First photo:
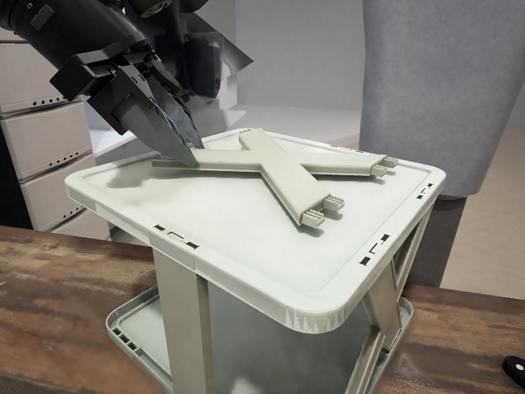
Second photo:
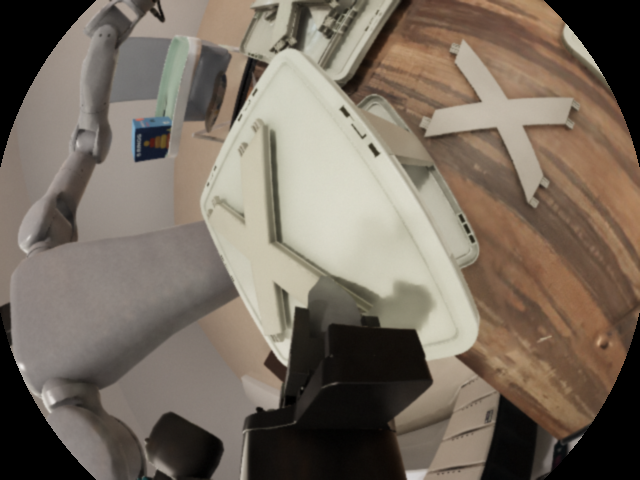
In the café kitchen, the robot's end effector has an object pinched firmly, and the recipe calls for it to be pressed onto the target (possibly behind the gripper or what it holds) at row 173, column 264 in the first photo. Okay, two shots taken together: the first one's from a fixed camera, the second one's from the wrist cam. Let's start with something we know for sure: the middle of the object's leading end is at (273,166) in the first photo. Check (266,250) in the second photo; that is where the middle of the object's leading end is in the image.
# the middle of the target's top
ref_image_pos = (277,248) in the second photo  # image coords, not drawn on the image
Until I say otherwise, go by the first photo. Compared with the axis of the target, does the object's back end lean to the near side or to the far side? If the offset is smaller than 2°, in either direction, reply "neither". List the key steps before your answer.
If it were straight, the object would be seen about 70° from end-on
It's seen about 70° from end-on
Its back end leans 70 - 70 = 0°
Answer: neither

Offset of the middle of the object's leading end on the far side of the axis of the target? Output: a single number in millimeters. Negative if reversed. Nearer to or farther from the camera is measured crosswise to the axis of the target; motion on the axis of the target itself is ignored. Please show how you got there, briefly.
The first photo: leading end at (273,166), target at (264,173)
The second photo: leading end at (266,250), target at (277,248)
Let g be the gap along the axis, d the offset away from the first photo's camera, and s the offset to the right in the first photo
s ≈ 8.5 mm
In the first photo it looks 6.3 mm out along the axis: 0.93 g + 0.36 d - 0.01 s = 6.3
In the second photo it looks -1.9 mm across the axis (down is positive): 0.74 d - 0.67 s = -1.9
Solving: g = 4.9 mm, d = 5.1 mm
Answer: 5.1
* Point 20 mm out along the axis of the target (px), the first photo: (264,151)
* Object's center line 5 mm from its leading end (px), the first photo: (274,160)
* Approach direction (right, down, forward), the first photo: [-0.02, 0.90, 0.43]
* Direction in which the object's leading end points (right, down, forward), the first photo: [-0.02, 0.90, 0.43]
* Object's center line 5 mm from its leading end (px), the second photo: (262,252)
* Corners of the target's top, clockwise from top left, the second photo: (285,39), (486,348), (283,368), (197,204)
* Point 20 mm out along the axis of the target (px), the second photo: (259,255)
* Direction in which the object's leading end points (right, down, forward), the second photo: [0.62, -0.26, 0.74]
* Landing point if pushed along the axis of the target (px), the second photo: (270,248)
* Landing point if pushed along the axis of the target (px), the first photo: (273,171)

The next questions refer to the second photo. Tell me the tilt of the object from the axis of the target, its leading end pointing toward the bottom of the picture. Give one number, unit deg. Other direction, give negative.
1

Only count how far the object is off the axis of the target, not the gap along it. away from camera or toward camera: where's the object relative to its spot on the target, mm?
away from camera, 9.8 mm

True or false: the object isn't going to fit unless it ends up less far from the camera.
True
